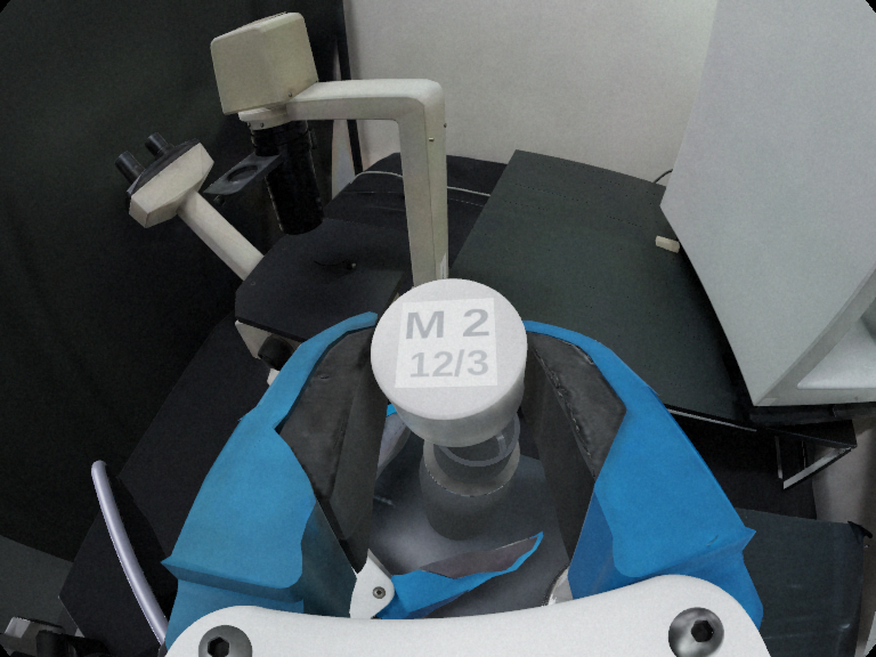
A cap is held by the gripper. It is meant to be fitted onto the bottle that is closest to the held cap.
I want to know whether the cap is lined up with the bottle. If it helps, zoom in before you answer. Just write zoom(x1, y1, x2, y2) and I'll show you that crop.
zoom(310, 320, 550, 560)
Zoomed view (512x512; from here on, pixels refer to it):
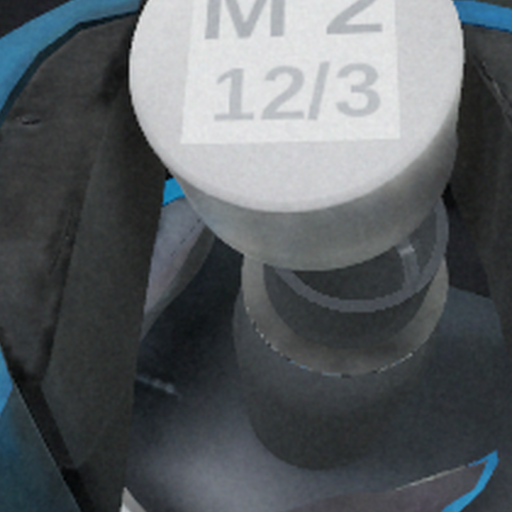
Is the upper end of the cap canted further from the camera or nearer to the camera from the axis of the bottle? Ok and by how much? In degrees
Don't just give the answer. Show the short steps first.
If it were straight, the cap would be seen about 32° from end-on
It's seen about 22° from end-on
Its upper end leans 32 - 22 = 10° nearer to the camera, so its bottom points further from the camera
So: nearer, 10°
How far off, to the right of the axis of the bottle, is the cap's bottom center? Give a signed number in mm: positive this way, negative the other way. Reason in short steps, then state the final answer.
Bottom at [314, 130], bottle at [355, 223]
Gap along the axis ≈ 36.5 mm
Pushed straight on, it lands at [307, 234]
Its miss has a component of 46.6 px to the left
Scale that way ≈ 5.41 px/mm
Offset = 46.6 / 5.41 = 8.6 mm
So: -8.6
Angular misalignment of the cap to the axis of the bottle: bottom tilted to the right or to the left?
right
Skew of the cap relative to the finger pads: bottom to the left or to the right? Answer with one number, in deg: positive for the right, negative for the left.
2
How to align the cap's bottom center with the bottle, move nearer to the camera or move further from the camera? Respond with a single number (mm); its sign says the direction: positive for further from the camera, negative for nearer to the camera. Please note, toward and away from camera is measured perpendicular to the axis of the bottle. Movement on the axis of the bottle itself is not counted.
3.3
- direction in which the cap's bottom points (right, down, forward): [0.15, 0.50, 0.86]
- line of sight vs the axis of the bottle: 25°
